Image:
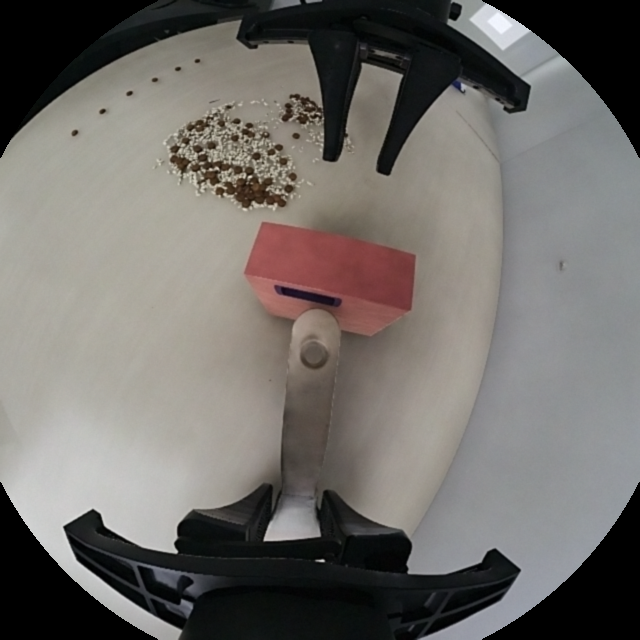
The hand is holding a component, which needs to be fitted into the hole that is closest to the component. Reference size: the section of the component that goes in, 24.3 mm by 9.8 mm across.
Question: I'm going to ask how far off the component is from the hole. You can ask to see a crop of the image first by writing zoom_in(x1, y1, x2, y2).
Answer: zoom_in(190, 260, 430, 500)
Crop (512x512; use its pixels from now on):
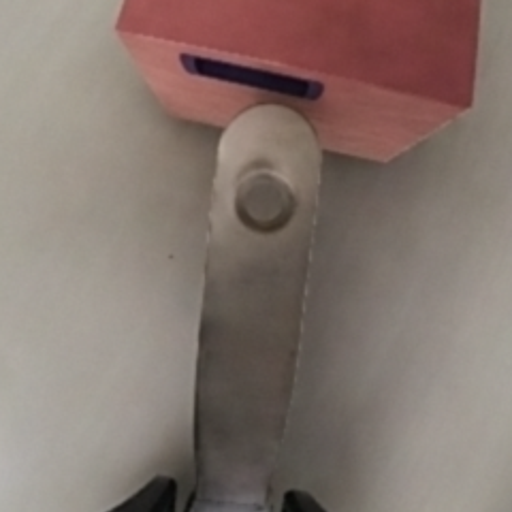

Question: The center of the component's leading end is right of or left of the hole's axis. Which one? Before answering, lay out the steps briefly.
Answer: Leading end at (275, 103), hole at (251, 77)
Gap along the axis ≈ 2.6 mm
Pushed straight in, it lands at (277, 93)
Its miss has a component of 29.4 px right
Scale that way ≈ 4.3 px/mm
Offset = 29.4 / 4.3 = 6.8 mm
Answer: Right

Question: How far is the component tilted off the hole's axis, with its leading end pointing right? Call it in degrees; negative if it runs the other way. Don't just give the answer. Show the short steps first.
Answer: Leading end at (275, 103)
50 mm back along its center line: (252, 311)
If it were straight, that would be at (229, 311)
The difference has a component of 23.3 px right
At about 4.3 px/mm, that's 23.3 / 4.3 = 5.4 mm
Its back end leans asin(5.4 / 50) = 6° that way, so its leading end points left
Answer: -6

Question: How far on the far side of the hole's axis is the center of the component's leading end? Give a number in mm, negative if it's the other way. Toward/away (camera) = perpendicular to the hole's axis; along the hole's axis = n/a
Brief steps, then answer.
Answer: Leading end at (275, 103), hole at (251, 77)
Gap along the axis ≈ 2.6 mm
Pushed straight in, it lands at (277, 93)
Its miss has a component of 9.5 px farther from the camera
Scale that way ≈ 1.23 px/mm
Offset = 9.5 / 1.23 = 7.7 mm
Answer: +7.7

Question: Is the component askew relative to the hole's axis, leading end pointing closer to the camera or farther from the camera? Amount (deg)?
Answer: Closer, 5°

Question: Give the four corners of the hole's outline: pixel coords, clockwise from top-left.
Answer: (191, 56), (311, 82), (305, 97), (197, 73)

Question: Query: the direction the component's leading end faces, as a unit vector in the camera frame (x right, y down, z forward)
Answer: [0.11, -0.99, 0.12]

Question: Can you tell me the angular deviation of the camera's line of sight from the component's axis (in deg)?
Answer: 81°

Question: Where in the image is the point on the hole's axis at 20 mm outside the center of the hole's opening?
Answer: (231, 163)

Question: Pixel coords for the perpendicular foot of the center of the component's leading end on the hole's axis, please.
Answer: (248, 88)
